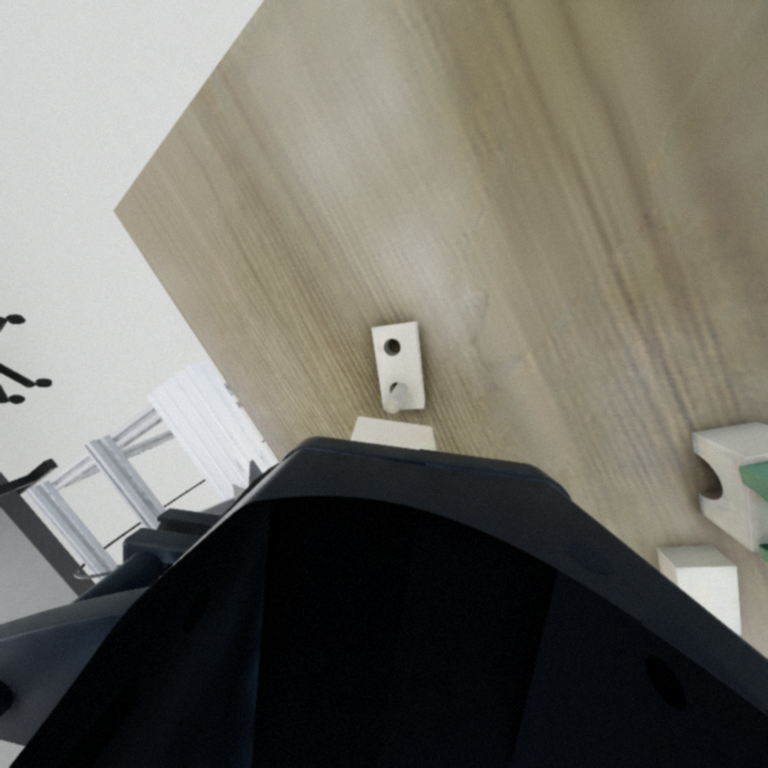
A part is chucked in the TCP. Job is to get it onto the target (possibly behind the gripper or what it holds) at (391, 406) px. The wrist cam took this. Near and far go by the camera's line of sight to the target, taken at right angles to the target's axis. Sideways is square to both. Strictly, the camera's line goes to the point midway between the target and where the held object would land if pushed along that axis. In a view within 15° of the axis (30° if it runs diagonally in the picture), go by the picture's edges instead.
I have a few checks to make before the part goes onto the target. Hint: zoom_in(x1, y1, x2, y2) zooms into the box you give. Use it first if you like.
zoom_in(340, 380, 480, 520)
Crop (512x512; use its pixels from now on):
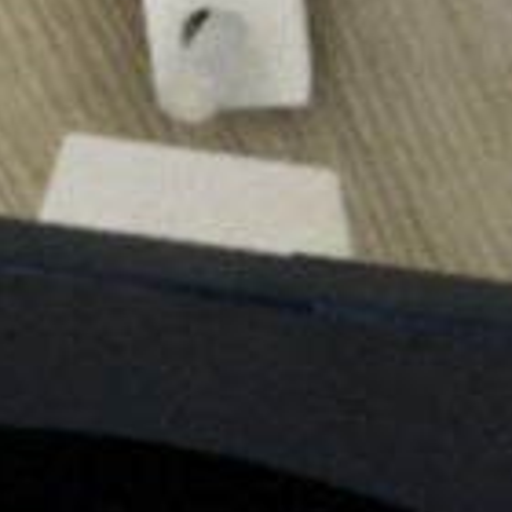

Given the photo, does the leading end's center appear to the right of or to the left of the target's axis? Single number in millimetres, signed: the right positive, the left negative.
8.0

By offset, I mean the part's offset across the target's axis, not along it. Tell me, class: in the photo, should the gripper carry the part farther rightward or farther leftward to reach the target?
It should carry it farther leftward.

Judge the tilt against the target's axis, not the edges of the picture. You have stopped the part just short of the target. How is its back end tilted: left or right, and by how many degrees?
Right, 11°

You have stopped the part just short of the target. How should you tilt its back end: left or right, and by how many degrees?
Left, 11°

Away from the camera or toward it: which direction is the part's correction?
Toward the camera.

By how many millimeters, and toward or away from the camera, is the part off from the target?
2.0 mm away from the camera.

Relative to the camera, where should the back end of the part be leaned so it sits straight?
Toward the camera

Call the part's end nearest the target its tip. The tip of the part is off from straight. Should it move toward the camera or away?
away
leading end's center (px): (185, 254)
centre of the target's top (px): (190, 97)
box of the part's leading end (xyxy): [47, 128, 341, 366]
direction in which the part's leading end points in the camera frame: [0.07, -0.41, 0.91]
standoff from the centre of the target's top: 36.1 mm
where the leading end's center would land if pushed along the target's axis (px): (232, 130)
